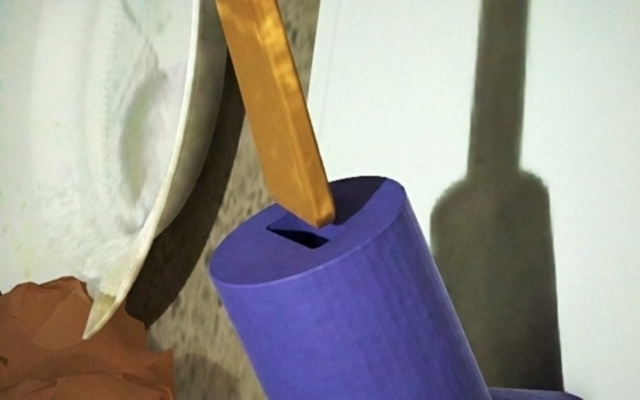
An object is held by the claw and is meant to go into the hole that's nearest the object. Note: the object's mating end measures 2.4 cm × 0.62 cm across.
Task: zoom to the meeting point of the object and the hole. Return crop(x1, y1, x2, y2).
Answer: crop(110, 0, 490, 380)
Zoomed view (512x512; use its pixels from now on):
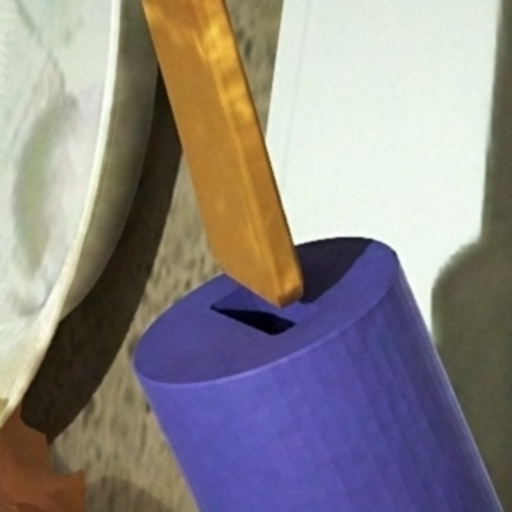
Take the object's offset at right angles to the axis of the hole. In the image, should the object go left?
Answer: Yes
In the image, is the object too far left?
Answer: No
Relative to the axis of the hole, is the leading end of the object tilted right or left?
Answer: Left
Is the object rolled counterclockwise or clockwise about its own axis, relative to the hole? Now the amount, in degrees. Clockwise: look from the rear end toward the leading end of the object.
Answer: 0 degrees
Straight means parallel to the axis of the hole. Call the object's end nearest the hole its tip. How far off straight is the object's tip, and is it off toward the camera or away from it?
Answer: 9°, away from the camera
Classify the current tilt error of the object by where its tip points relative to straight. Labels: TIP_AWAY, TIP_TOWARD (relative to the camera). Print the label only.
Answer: TIP_AWAY
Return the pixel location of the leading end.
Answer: [262, 285]
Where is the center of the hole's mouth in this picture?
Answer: [263, 307]
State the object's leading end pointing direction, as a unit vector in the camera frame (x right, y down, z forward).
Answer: [0.23, 0.84, 0.49]
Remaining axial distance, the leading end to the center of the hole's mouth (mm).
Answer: 4.5 mm
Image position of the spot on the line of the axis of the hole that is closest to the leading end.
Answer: [253, 285]
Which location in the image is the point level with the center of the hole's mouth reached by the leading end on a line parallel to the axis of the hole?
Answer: [272, 307]
